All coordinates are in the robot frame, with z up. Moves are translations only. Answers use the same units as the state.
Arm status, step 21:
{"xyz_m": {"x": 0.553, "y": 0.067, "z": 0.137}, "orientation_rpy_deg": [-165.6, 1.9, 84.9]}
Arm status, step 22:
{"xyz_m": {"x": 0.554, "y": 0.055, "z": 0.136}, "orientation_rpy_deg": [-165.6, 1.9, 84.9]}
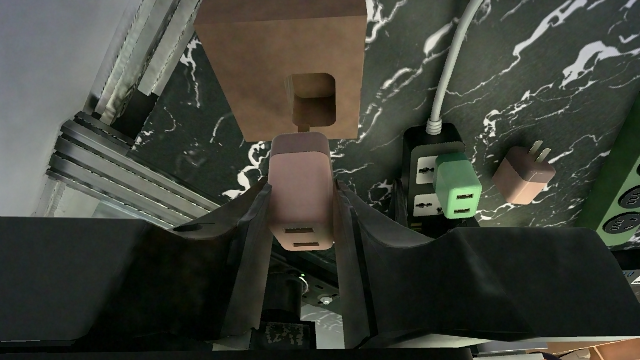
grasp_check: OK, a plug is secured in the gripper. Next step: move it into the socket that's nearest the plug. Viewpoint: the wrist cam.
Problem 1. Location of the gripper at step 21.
{"x": 0.553, "y": 0.067, "z": 0.137}
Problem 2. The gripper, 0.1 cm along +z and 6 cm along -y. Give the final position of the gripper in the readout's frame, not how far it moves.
{"x": 0.554, "y": -0.005, "z": 0.137}
